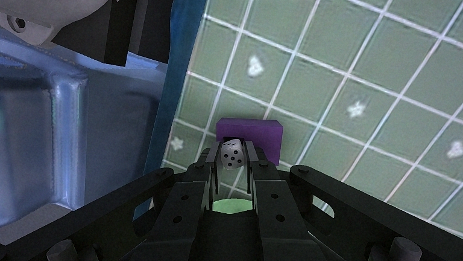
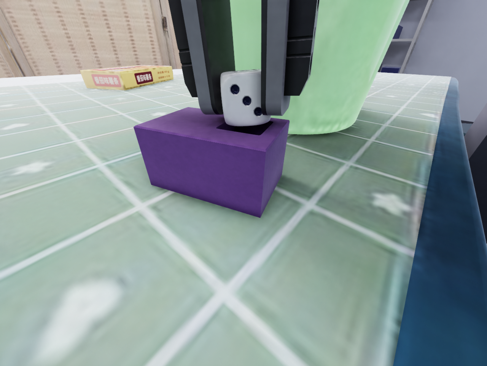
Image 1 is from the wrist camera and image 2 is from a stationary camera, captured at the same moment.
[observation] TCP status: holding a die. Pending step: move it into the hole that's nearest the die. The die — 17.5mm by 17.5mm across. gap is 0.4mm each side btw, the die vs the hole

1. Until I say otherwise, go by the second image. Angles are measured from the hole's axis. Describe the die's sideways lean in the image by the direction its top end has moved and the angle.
Left, 5°
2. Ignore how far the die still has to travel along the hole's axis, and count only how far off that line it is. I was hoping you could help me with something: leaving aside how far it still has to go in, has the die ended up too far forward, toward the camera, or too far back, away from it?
back
